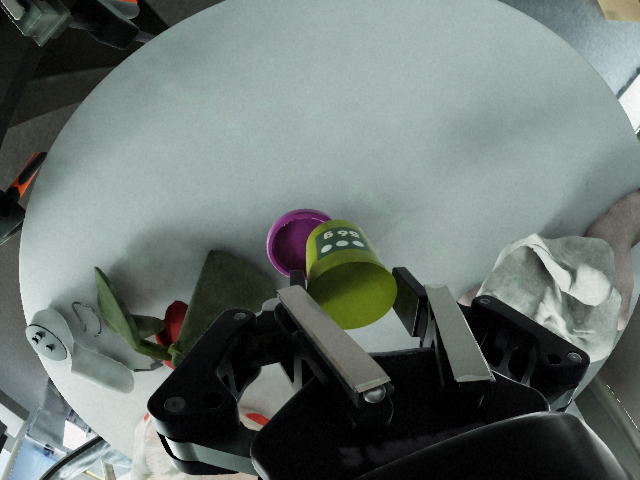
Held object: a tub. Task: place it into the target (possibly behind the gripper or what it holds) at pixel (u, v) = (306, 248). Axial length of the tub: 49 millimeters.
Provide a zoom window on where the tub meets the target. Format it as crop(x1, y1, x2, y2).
crop(240, 130, 440, 330)
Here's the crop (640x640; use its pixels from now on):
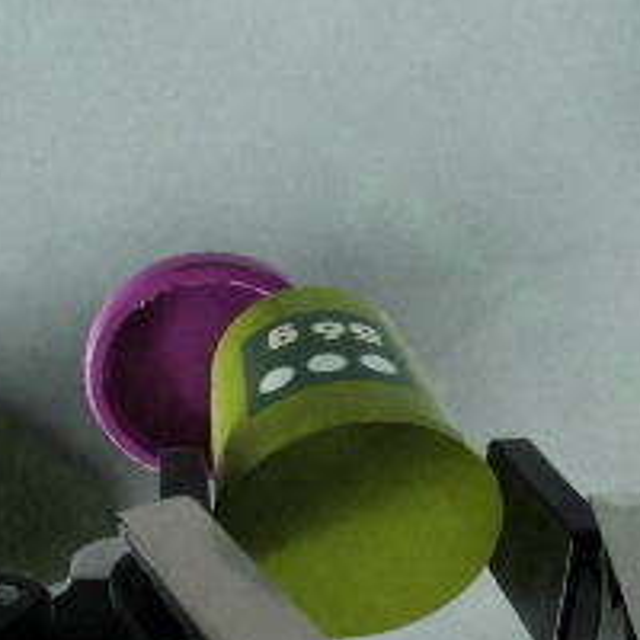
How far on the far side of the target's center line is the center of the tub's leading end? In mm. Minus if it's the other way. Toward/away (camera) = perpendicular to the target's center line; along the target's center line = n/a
-2.0
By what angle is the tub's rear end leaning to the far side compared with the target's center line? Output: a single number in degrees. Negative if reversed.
5
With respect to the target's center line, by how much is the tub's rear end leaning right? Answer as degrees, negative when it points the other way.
0
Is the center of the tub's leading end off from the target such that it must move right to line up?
no
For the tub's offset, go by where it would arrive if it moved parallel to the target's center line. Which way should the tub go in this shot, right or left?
It should go left.
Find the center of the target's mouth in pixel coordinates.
(211, 380)
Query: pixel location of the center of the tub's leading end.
(307, 366)
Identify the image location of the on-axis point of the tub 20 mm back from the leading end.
(321, 428)
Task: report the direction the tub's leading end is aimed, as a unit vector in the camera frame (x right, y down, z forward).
[-0.09, -0.54, 0.83]
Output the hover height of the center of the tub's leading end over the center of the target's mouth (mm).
3.7
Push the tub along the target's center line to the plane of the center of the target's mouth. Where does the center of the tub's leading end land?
(305, 357)
